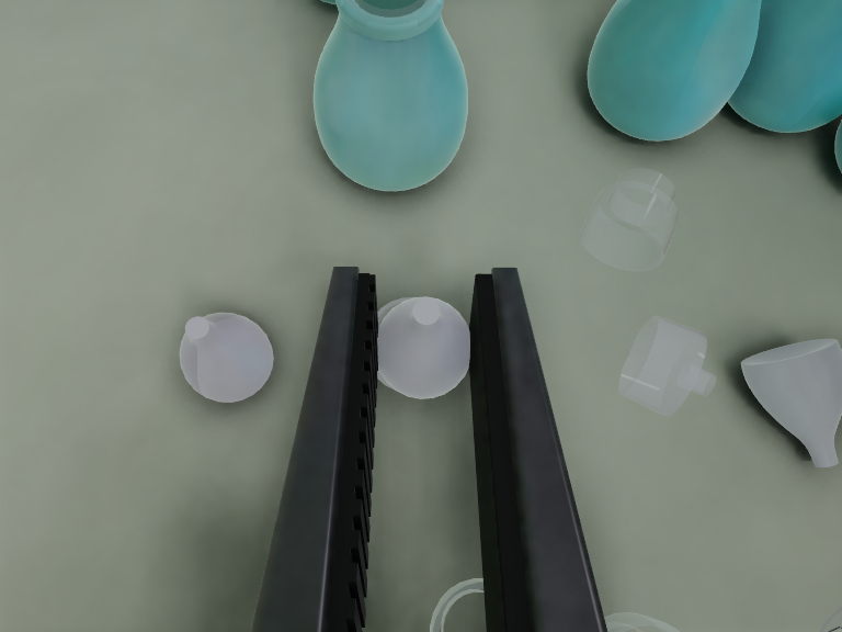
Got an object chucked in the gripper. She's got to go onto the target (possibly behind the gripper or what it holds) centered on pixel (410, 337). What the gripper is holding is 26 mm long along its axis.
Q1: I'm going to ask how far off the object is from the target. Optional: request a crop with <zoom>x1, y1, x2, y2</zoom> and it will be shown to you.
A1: <zoom>320, 250, 540, 470</zoom>
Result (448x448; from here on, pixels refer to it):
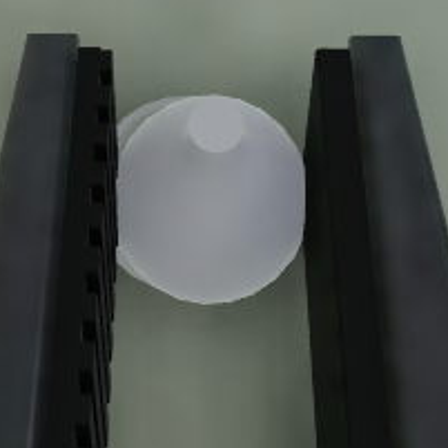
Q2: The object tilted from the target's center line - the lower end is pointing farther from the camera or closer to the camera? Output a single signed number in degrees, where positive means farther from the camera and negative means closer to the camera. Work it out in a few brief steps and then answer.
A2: If it were straight, the object would be seen about 15° from end-on
It's seen about 15° from end-on
Its upper end leans 15 - 15 = 0°
Answer: 0
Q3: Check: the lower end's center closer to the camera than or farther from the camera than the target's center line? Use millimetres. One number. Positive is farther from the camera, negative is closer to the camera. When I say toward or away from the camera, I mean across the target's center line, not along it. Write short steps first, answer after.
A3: Lower end at (209, 208), target at (183, 179)
Gap along the axis ≈ 6.9 mm
Pushed straight on, it lands at (206, 225)
Its miss has a component of 44.0 px closer to the camera
Scale that way ≈ 9.06 px/mm
Offset = 44.0 / 9.06 = 4.9 mm
Answer: -4.9
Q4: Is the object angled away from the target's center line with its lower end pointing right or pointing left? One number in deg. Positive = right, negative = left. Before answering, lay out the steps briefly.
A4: Lower end at (209, 208)
20 mm back along its center line: (215, 148)
If it were straight, that would be at (218, 148)
The difference has a component of 3.4 px left
At about 11.58 px/mm, that's 3.4 / 11.58 = 0.3 mm
Its upper end leans asin(0.3 / 20) = 1° that way, so its lower end points right
Answer: 1
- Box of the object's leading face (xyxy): [112, 116, 306, 305]
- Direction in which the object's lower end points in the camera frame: [-0.02, 0.32, 0.95]
